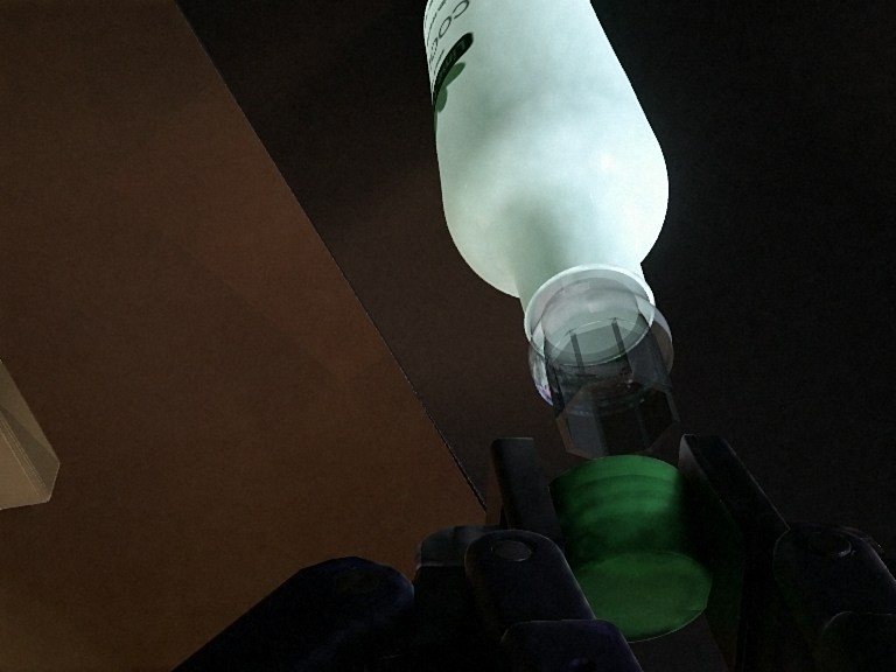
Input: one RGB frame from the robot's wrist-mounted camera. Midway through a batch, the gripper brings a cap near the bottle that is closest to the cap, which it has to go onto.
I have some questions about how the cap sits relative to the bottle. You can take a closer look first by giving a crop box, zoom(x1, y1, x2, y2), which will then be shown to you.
zoom(370, 250, 750, 630)
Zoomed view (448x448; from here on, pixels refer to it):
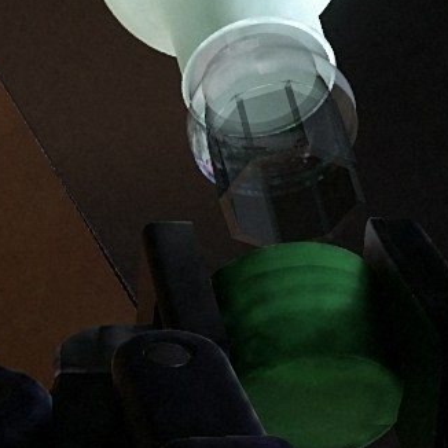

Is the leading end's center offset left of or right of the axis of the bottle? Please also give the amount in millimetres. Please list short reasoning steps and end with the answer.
Leading end at [286, 299], bottle at [293, 200]
Gap along the axis ≈ 14.9 mm
Pushed straight on, it lands at [266, 220]
Its miss has a component of 30.8 px left
Scale that way ≈ 7.11 px/mm
Offset = 30.8 / 7.11 = 4.3 mm
Final answer: left, 4.3 mm

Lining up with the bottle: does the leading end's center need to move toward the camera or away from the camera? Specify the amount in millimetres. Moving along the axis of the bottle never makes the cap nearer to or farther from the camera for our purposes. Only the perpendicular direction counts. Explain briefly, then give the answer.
Leading end at [286, 299], bottle at [293, 200]
Gap along the axis ≈ 14.9 mm
Pushed straight on, it lands at [266, 220]
Its miss has a component of 12.4 px away from the camera
Scale that way ≈ 4.89 px/mm
Offset = 12.4 / 4.89 = 2.5 mm
Final answer: toward, 2.5 mm

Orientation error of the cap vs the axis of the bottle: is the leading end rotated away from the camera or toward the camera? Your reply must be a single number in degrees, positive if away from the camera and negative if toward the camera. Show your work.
Leading end at [286, 299]
10 mm back along its center line: [298, 363]
If it were straight, that would be at [301, 359]
The difference has a component of 2.8 px away from the camera
At about 4.83 px/mm, that's 2.8 / 4.83 = 0.6 mm
Its rear end leans asin(0.6 / 10) = 3° that way, so its leading end points toward the camera
Final answer: -3

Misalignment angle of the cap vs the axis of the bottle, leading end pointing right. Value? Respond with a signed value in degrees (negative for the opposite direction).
+3

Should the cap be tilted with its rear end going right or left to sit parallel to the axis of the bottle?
right

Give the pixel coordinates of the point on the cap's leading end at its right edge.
[383, 280]

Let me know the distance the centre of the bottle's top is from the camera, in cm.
17.8 cm

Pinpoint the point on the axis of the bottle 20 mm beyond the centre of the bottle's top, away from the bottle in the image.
[323, 310]

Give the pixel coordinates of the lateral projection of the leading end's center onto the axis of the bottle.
[315, 280]
